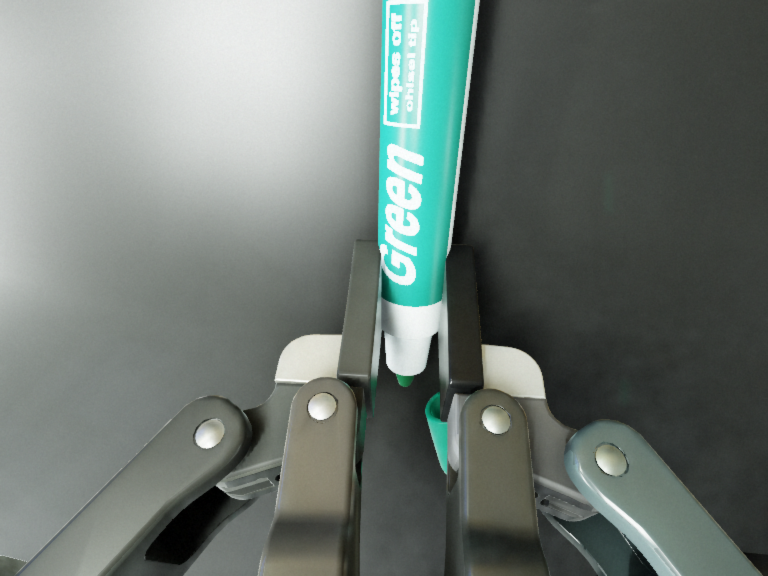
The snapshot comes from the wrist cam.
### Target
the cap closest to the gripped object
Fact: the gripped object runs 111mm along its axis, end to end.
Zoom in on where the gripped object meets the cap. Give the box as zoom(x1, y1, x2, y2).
zoom(300, 230, 580, 510)
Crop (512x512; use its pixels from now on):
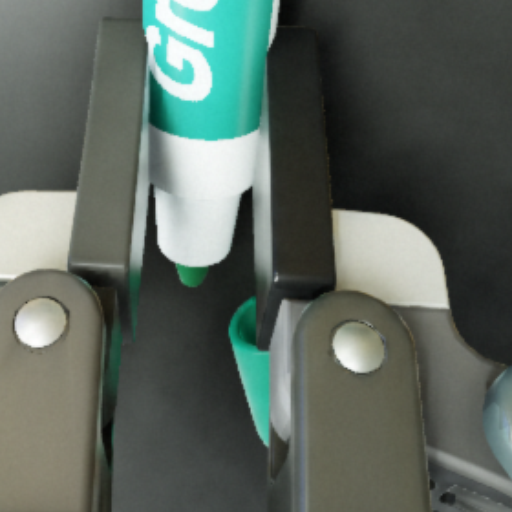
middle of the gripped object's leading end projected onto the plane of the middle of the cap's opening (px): [218, 342]
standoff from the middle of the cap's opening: 12.9 mm
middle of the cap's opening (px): [275, 317]
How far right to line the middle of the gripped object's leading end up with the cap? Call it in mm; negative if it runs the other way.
10.0
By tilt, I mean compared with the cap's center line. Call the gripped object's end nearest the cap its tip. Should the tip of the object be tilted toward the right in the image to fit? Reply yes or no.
yes
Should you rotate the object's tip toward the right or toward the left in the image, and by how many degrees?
Toward the right, 22.0°
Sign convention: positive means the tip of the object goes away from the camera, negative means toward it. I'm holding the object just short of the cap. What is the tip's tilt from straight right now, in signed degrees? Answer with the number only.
8.6
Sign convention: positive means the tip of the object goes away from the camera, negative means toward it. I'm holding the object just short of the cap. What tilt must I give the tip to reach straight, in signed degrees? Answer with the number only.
-8.6
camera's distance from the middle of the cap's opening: 13.4 cm
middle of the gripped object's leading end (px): [191, 281]
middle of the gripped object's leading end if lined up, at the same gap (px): [249, 256]
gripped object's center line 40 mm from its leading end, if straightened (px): [91, 58]
